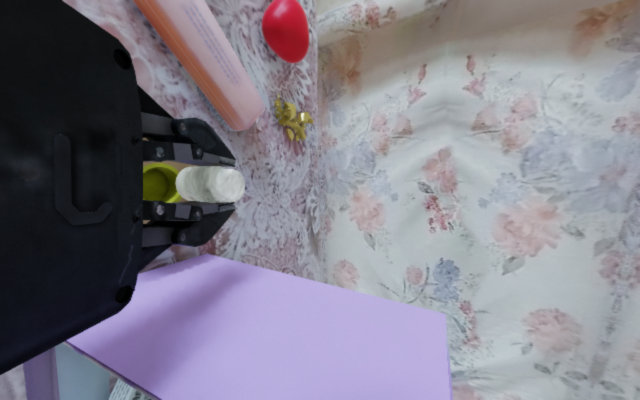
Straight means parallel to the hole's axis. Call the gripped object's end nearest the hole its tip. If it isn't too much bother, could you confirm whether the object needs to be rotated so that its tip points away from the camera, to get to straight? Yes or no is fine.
Yes
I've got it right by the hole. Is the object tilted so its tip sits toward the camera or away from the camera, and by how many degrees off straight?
Tip toward the camera, 2°
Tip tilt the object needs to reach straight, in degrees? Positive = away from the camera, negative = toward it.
+2°
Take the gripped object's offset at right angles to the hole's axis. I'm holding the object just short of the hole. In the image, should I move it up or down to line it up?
down
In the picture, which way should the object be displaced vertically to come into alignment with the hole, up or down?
Down
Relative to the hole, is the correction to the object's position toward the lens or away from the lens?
Toward the lens
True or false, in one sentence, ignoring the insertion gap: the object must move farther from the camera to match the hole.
False, it must not move farther from the camera.
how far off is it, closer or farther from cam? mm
farther, 9.2 mm
